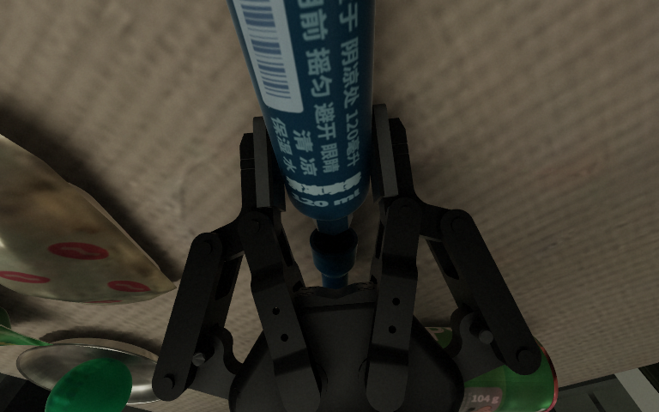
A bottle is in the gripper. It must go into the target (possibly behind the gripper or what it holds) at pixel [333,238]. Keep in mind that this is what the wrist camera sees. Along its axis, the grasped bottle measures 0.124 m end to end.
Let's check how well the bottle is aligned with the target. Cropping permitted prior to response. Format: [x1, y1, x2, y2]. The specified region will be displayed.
[160, 50, 410, 300]
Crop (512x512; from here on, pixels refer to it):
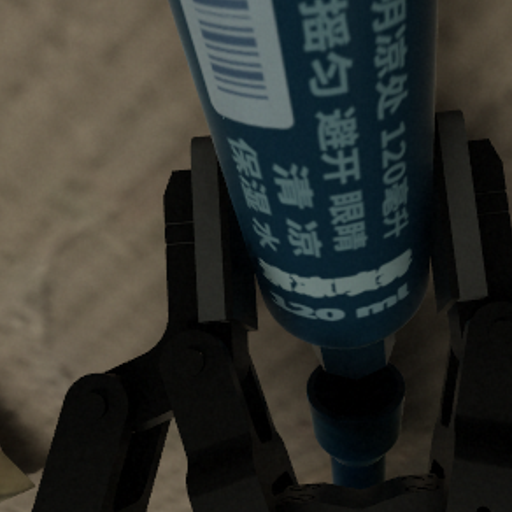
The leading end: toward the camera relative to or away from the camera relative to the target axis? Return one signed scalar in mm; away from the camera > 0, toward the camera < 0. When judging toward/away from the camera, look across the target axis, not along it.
2.3
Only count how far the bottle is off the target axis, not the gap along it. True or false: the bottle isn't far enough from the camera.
False
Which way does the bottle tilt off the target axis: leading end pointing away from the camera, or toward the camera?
away
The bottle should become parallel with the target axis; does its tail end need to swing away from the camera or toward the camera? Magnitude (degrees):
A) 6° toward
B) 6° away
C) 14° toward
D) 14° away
D
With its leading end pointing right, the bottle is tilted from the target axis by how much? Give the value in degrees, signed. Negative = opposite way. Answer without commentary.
3
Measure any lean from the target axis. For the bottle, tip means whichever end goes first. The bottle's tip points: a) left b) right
b
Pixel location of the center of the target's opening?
(355, 385)
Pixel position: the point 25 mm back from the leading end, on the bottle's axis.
(345, 283)
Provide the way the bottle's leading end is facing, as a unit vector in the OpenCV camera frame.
[0.09, 0.62, 0.78]
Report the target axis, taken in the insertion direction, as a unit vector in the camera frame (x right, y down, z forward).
[0.03, 0.79, 0.61]
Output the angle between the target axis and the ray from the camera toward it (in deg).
46°
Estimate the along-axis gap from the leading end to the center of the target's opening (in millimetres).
12.9 mm
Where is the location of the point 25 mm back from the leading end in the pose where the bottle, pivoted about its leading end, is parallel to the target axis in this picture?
(351, 267)
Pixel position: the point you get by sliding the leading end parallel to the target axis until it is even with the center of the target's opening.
(355, 379)
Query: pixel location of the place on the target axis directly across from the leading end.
(354, 350)
